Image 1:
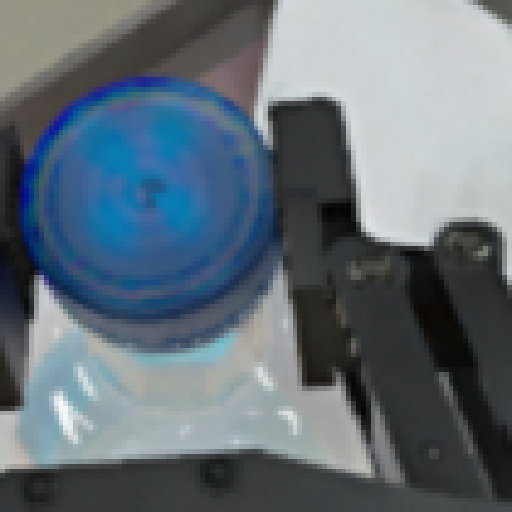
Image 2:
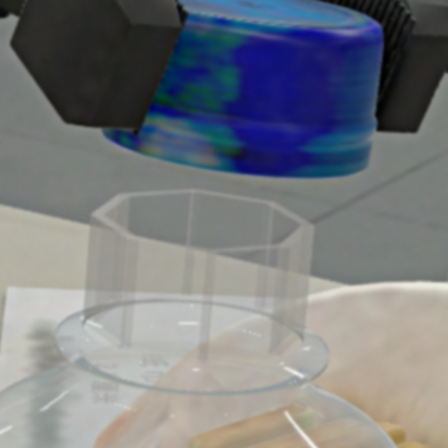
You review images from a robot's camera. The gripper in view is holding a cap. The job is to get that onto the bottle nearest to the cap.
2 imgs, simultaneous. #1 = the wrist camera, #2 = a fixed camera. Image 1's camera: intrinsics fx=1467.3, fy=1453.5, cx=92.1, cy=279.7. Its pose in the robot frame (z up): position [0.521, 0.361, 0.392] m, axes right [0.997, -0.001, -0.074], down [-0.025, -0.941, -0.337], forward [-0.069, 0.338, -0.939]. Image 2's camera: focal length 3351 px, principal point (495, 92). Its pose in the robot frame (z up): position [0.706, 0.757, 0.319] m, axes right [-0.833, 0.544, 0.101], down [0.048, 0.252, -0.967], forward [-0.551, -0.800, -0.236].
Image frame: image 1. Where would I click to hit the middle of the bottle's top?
(175, 287)
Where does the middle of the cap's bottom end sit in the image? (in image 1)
(162, 236)
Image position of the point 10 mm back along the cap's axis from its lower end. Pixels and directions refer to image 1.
(153, 211)
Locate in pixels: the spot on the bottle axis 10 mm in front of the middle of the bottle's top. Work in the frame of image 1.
(173, 261)
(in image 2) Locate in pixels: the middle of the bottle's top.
(203, 220)
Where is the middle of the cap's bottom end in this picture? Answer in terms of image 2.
(235, 150)
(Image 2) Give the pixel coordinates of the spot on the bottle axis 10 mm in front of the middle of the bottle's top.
(210, 138)
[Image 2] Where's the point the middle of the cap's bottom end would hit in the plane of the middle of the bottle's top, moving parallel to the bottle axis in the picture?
(228, 227)
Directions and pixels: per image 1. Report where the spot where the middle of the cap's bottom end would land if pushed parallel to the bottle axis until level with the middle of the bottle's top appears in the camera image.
(164, 262)
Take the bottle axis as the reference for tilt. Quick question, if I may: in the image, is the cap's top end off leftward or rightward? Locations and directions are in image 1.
It is off 5° leftward.
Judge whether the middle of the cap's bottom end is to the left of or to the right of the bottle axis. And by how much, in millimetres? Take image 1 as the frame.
left, 1.2 mm
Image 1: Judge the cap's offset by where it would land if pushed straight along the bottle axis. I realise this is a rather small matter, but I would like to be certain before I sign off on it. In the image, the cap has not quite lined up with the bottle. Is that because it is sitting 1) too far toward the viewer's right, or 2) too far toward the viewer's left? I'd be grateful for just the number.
2
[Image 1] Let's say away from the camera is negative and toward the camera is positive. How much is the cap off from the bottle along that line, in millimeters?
-3.7 mm
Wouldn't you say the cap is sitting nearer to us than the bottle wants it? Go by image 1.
No
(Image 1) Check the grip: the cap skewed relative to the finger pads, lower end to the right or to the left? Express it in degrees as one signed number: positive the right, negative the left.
0
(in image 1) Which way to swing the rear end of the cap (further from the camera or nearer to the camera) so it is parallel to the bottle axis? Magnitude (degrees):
further, 3°
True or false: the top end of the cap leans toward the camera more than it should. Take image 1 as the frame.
True
